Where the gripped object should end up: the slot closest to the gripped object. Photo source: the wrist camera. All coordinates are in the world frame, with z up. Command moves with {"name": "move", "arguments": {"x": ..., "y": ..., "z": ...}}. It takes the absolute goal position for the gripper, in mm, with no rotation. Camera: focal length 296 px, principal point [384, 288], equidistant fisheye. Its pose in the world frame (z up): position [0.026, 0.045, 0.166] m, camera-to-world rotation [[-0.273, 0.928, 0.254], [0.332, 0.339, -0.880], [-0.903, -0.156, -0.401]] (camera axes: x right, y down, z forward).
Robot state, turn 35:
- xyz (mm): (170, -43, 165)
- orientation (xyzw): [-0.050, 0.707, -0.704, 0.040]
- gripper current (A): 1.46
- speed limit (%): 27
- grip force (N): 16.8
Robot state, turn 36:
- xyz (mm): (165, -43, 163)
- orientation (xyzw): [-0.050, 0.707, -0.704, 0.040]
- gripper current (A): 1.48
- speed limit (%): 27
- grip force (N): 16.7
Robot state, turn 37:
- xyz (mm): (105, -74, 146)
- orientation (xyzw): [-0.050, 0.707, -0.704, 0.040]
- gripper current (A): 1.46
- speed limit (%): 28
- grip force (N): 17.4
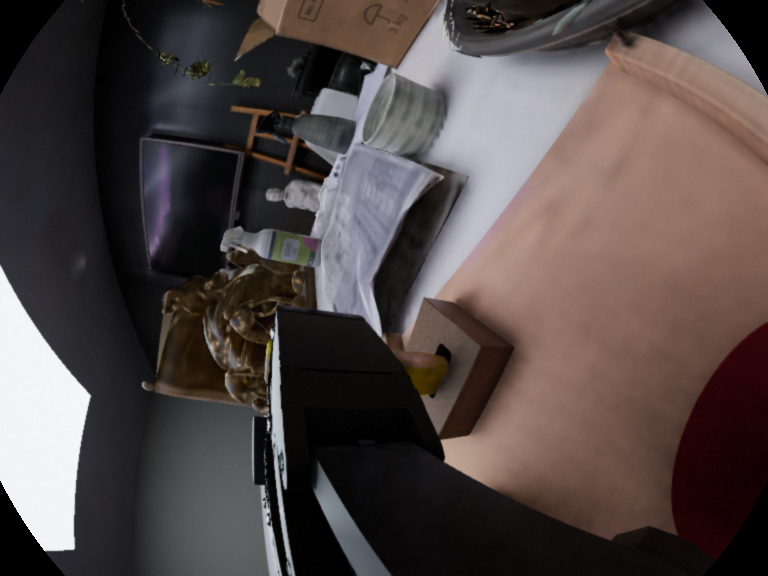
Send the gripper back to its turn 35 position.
{"name": "move", "arguments": {"x": 170, "y": -43, "z": 165}}
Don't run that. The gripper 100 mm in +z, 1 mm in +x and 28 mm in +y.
{"name": "move", "arguments": {"x": 106, "y": -46, "z": 246}}
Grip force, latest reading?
17.4 N
